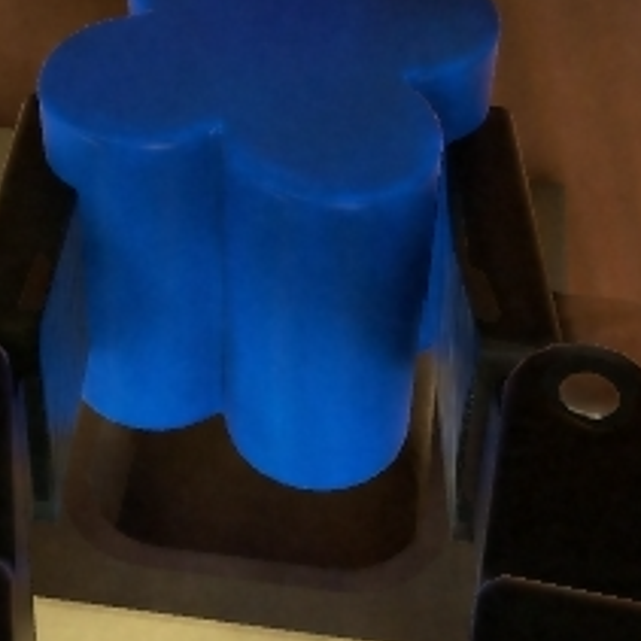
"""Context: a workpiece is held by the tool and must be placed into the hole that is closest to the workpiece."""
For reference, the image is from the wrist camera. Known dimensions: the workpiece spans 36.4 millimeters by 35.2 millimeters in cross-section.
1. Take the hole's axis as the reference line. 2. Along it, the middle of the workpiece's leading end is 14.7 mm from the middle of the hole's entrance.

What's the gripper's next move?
Turn the workpiece 15° counterclockwise, as seen from its tail end. Then guide it straight in.
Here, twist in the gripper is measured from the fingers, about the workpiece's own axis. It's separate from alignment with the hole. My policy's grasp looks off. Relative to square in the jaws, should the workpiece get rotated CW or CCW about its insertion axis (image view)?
CCW
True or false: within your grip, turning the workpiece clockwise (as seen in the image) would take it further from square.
True
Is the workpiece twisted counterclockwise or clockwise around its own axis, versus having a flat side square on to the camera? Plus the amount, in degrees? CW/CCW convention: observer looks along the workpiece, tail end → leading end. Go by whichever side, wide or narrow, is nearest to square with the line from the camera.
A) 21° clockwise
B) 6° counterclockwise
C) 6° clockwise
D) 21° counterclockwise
A
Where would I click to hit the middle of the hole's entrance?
(267, 417)
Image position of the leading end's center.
(268, 330)
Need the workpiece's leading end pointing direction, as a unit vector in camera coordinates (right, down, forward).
[0.01, 0.76, 0.65]
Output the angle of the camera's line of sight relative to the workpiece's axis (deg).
40°
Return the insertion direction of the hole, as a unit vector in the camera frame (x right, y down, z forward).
[0.01, 0.76, 0.65]
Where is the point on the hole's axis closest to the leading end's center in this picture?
(270, 333)
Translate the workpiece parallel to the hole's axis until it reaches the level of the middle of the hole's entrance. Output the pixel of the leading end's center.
(266, 414)
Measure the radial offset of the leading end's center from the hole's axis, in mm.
0.5 mm
